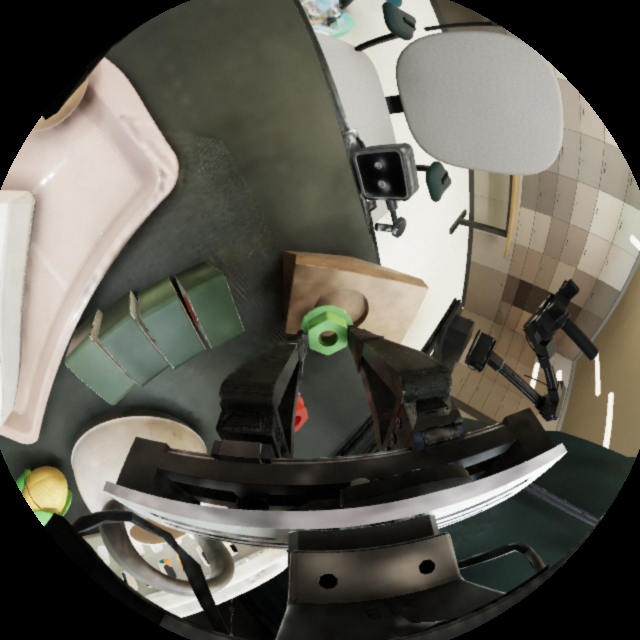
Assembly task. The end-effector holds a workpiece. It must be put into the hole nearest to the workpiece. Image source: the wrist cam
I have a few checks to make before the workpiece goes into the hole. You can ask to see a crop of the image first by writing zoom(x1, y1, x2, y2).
zoom(230, 240, 400, 410)
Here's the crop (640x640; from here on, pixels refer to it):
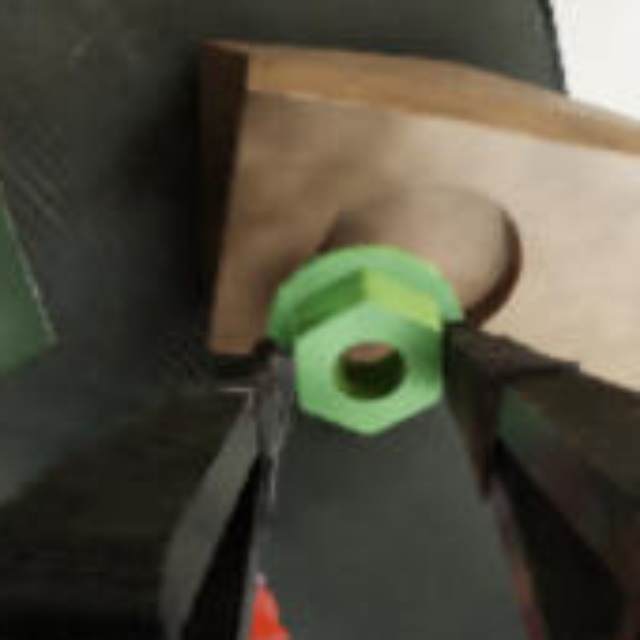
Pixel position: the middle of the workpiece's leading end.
(364, 328)
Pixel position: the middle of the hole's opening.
(420, 268)
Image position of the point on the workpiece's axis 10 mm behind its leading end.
(367, 361)
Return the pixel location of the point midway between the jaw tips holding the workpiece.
(366, 347)
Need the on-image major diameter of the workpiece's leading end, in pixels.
195
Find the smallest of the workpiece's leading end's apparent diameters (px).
162
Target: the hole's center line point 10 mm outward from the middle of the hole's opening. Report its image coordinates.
(425, 300)
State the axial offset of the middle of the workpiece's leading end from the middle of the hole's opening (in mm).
16.0
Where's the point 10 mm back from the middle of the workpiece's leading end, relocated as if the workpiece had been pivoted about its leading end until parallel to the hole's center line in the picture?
(367, 366)
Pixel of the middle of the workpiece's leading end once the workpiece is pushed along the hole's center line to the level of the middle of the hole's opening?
(359, 274)
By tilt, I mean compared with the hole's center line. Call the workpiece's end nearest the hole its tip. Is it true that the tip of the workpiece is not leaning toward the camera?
Yes
